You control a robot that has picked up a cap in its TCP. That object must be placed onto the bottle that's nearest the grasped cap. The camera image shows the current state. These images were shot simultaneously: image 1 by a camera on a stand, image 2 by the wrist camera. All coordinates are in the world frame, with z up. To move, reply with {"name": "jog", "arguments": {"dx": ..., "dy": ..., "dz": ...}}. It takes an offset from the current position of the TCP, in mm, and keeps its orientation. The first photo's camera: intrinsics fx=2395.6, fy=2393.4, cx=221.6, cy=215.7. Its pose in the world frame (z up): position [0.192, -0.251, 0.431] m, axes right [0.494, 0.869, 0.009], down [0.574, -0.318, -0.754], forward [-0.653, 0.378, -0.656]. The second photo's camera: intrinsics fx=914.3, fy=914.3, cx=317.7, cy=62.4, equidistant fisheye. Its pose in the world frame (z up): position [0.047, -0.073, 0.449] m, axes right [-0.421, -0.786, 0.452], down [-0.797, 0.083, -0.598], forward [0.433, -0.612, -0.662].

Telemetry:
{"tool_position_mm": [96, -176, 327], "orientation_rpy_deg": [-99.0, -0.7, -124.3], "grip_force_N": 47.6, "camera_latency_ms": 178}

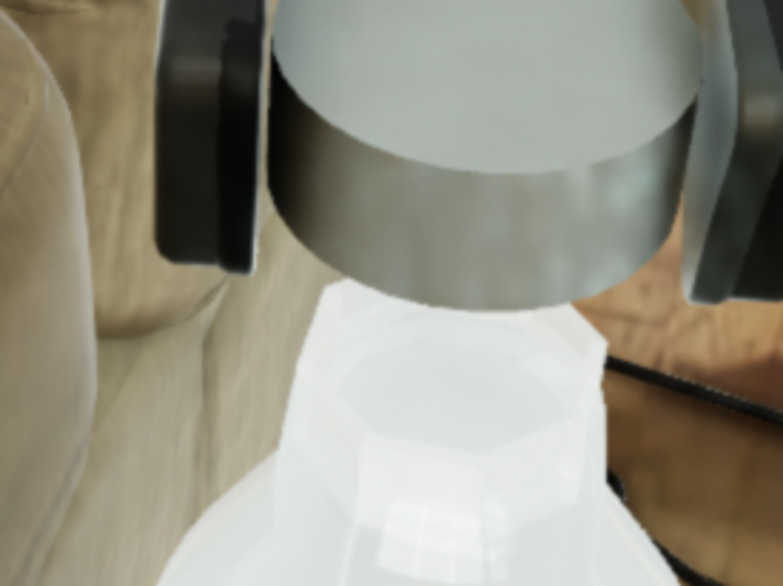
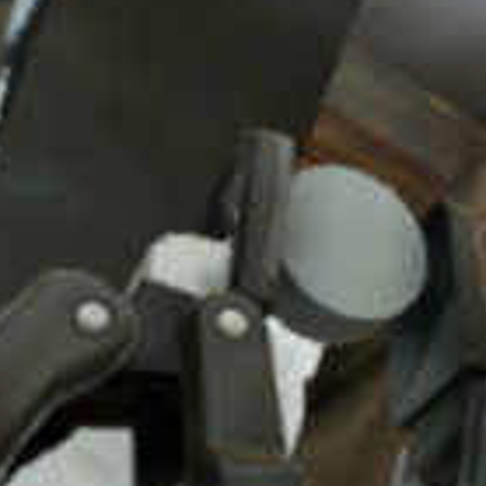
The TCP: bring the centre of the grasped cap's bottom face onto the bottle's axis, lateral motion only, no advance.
{"name": "jog", "arguments": {"dx": -2, "dy": 2, "dz": 0}}

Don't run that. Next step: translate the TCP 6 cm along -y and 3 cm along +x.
{"name": "jog", "arguments": {"dx": 30, "dy": -60, "dz": 0}}
